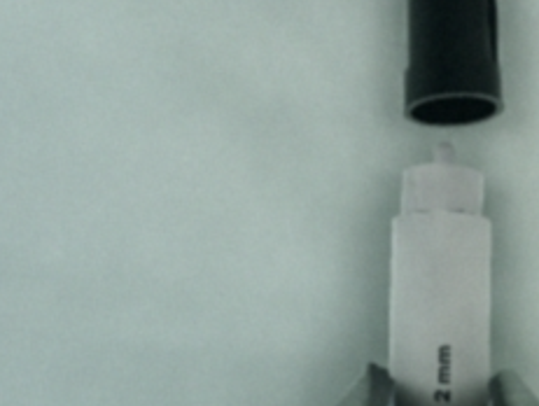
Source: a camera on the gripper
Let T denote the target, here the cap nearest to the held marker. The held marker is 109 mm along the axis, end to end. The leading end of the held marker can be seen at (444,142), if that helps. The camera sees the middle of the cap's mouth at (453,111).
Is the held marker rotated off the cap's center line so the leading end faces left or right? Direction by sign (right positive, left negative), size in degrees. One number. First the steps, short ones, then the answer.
Leading end at (444,142)
30 mm back along its center line: (442,328)
If it were straight, that would be at (456,327)
The difference has a component of 14.1 px left
At about 6.39 px/mm, that's 14.1 / 6.39 = 2.2 mm
Its back end leans asin(2.2 / 30) = 4° that way, so its leading end points right
Final answer: 4
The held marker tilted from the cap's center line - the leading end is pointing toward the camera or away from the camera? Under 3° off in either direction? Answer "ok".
ok
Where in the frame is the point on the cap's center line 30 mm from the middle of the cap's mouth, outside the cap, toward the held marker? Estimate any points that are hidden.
(465,294)
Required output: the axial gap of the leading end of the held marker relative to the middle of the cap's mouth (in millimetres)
5.2 mm
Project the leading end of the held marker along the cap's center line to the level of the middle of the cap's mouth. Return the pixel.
(443,111)
